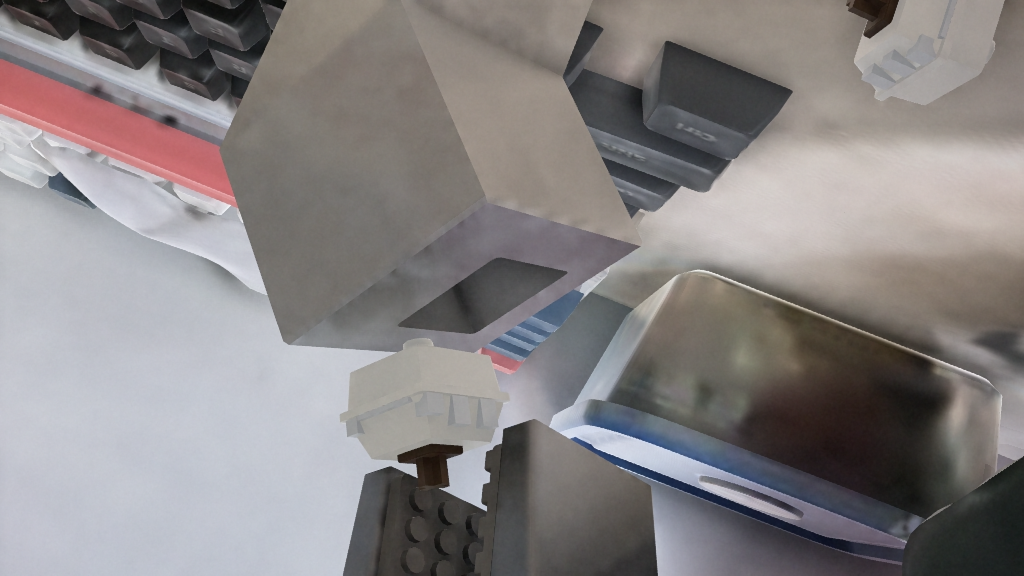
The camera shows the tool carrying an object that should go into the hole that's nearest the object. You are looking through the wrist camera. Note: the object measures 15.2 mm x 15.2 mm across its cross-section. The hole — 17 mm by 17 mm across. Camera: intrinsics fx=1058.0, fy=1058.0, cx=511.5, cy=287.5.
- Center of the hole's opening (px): (484, 298)
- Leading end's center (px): (417, 341)
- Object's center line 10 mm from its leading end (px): (426, 419)
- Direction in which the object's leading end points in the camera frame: [-0.14, -0.93, 0.33]
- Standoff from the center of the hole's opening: 2.2 mm
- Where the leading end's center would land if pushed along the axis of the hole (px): (411, 326)
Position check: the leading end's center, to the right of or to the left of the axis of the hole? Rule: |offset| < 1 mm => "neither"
Left
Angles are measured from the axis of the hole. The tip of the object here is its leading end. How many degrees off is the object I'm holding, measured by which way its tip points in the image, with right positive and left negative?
14°
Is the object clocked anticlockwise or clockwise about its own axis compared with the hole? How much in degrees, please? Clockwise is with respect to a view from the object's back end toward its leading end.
7° anticlockwise
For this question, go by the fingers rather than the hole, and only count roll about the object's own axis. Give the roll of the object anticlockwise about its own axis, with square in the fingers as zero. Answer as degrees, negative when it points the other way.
+1
